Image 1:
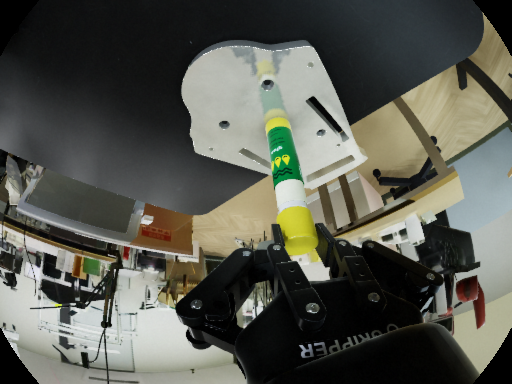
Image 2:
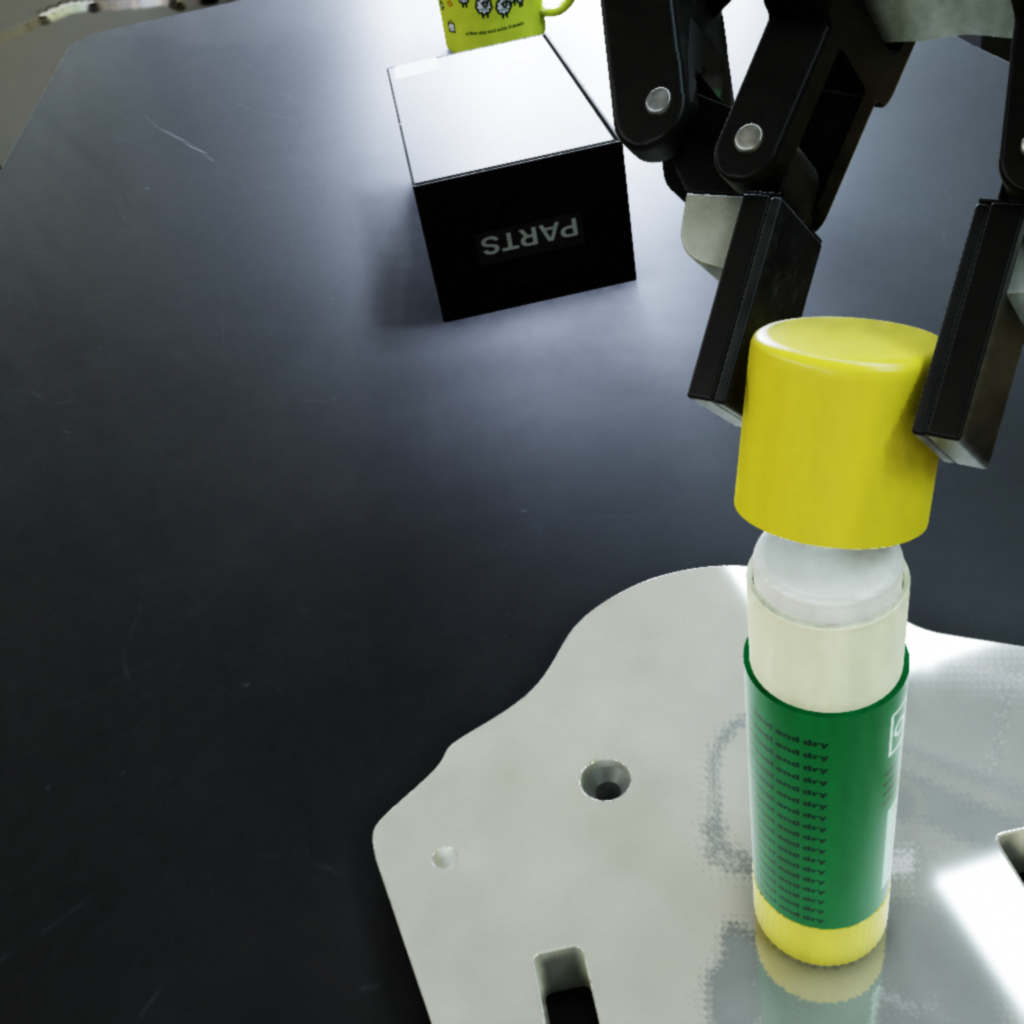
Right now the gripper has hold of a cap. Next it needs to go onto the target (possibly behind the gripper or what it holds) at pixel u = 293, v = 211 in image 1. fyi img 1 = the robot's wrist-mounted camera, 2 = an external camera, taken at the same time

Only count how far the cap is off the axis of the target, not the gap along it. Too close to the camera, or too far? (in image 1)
Too close.
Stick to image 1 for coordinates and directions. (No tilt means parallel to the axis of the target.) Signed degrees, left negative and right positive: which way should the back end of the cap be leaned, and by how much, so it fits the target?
-3°
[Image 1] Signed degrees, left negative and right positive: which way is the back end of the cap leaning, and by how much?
+3°
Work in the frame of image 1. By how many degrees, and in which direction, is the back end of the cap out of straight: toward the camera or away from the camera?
18°, toward the camera
